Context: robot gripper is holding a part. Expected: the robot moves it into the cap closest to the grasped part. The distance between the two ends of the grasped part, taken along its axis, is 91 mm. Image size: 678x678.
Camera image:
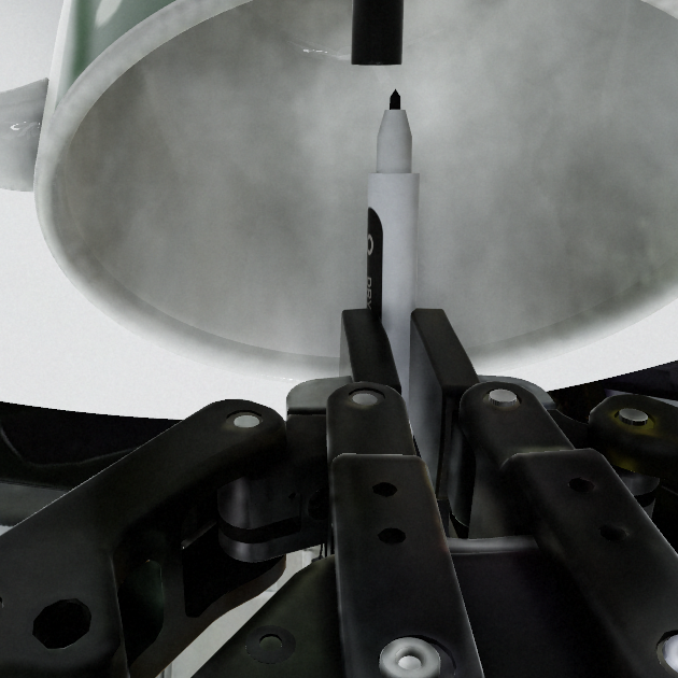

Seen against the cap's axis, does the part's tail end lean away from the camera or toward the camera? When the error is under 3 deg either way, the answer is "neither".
Toward
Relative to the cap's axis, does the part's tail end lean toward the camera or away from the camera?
Toward
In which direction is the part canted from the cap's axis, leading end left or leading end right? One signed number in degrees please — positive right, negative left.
-1
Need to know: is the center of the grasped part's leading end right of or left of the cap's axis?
Right
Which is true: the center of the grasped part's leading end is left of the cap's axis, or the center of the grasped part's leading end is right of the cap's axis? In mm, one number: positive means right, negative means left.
3.8
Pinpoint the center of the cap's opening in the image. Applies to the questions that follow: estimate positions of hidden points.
(376, 65)
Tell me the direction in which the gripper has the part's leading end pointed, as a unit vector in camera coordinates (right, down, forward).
[0.00, -0.98, -0.19]
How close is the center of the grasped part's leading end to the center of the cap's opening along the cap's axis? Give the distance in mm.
4.5 mm
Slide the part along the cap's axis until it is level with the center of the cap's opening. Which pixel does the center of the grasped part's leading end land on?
(396, 64)
